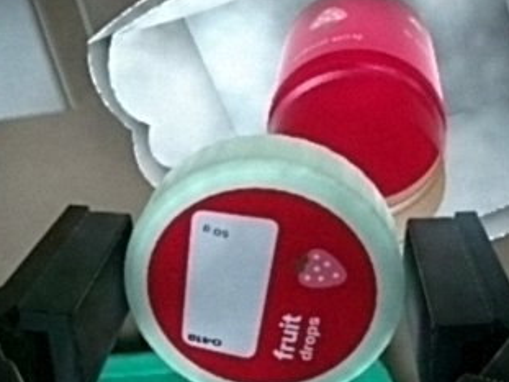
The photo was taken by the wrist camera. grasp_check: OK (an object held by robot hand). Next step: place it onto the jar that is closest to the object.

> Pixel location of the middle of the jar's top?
(355, 184)

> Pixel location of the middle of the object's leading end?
(268, 255)

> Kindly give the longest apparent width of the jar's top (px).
181

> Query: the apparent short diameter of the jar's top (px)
147

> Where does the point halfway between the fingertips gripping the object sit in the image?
(270, 240)

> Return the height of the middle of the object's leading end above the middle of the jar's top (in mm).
41

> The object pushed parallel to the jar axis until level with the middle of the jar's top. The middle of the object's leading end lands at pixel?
(284, 155)

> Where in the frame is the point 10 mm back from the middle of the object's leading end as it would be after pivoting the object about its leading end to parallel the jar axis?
(263, 286)

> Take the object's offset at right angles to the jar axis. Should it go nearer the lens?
No

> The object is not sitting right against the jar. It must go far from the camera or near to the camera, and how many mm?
Far from the camera, by 7 mm.

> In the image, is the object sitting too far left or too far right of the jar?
Left

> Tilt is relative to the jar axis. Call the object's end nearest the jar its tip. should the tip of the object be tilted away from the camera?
no

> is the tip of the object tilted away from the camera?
yes

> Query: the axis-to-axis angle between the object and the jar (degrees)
15
